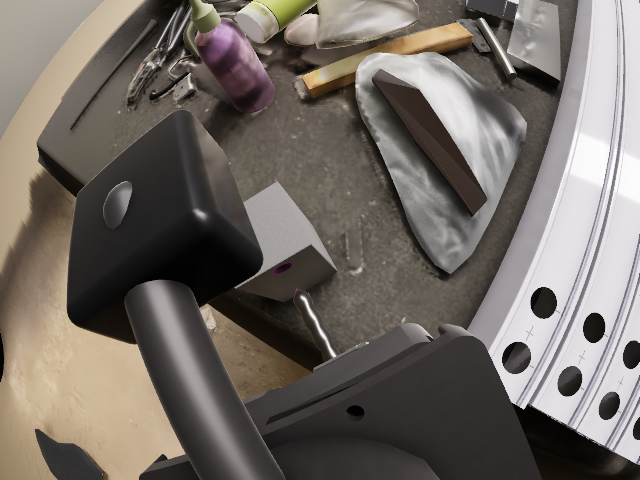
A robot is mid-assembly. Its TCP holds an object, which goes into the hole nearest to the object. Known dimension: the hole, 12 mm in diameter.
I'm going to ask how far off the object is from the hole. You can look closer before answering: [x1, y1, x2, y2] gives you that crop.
[230, 230, 340, 340]
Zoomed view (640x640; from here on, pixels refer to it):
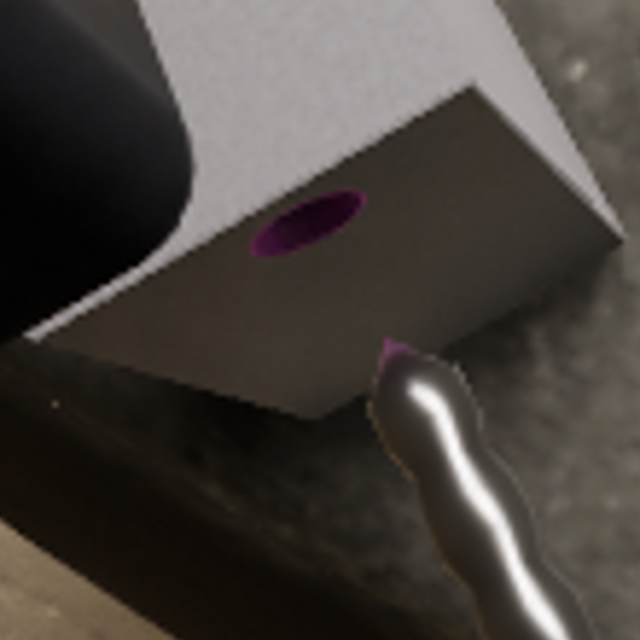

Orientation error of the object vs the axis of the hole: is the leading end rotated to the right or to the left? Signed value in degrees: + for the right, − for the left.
0
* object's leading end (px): (386, 338)
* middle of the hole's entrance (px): (307, 224)
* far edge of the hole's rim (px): (316, 241)
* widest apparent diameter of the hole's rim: 118 px
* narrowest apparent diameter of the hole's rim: 39 px
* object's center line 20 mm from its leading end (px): (479, 520)
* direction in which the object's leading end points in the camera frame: [-0.46, -0.81, 0.36]
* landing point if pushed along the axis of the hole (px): (324, 216)
